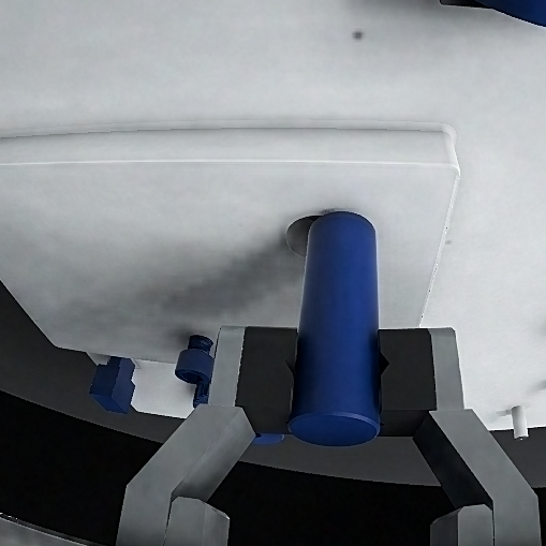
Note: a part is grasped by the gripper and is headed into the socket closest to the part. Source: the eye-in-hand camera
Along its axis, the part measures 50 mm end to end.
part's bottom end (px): (342, 235)
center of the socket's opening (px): (319, 239)
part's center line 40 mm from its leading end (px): (336, 384)
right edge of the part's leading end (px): (375, 236)
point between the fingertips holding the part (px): (337, 335)
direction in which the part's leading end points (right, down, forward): [0.10, -0.67, 0.74]
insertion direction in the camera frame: [0.10, -0.71, 0.69]
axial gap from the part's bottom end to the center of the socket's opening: 2 mm
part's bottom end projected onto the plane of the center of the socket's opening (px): (342, 229)
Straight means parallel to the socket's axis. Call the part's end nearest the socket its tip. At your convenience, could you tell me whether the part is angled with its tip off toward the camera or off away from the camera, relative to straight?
Away
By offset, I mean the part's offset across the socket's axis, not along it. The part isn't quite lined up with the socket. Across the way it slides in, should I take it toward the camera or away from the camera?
away
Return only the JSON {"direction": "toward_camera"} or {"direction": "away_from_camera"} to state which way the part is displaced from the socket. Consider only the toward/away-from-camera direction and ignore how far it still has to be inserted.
{"direction": "toward_camera"}
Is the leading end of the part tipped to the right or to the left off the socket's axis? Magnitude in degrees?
0 degrees
